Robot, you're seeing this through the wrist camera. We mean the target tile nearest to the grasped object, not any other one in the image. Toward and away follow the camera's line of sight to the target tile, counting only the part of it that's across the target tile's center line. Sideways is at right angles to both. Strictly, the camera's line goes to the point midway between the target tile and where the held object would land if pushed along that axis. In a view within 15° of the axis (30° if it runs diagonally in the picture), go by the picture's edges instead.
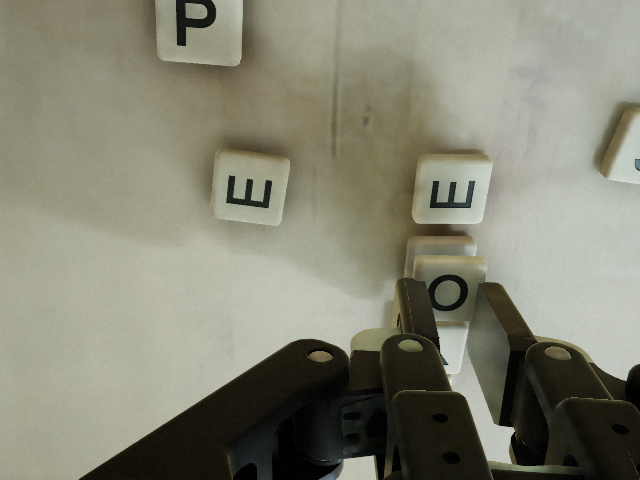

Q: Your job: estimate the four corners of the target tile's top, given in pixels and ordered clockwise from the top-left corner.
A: (410, 243), (478, 243), (468, 299), (403, 299)

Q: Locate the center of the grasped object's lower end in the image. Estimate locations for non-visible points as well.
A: (445, 284)

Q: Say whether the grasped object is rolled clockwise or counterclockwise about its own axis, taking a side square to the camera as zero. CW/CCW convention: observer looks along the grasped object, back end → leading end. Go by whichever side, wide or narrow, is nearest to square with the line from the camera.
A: Clockwise

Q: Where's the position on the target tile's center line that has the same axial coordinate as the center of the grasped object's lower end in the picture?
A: (445, 285)

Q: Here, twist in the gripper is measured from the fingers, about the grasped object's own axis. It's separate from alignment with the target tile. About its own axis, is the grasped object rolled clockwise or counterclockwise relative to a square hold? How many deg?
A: Counterclockwise, 0.6°

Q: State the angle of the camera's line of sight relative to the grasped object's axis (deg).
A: 34.1°

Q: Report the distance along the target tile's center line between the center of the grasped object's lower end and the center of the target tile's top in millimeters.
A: 6.2 mm

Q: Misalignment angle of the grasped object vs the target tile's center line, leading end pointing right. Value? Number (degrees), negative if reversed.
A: +1.4

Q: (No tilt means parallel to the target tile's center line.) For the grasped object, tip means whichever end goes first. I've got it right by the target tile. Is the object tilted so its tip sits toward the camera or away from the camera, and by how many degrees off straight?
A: Tip away from the camera, 3.4°

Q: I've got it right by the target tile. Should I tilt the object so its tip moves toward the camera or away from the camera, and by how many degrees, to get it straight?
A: Tip toward the camera, 3.4°

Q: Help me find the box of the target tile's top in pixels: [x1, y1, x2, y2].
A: [403, 243, 478, 299]

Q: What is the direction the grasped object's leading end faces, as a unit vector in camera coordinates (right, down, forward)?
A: [0.00, -0.47, 0.88]
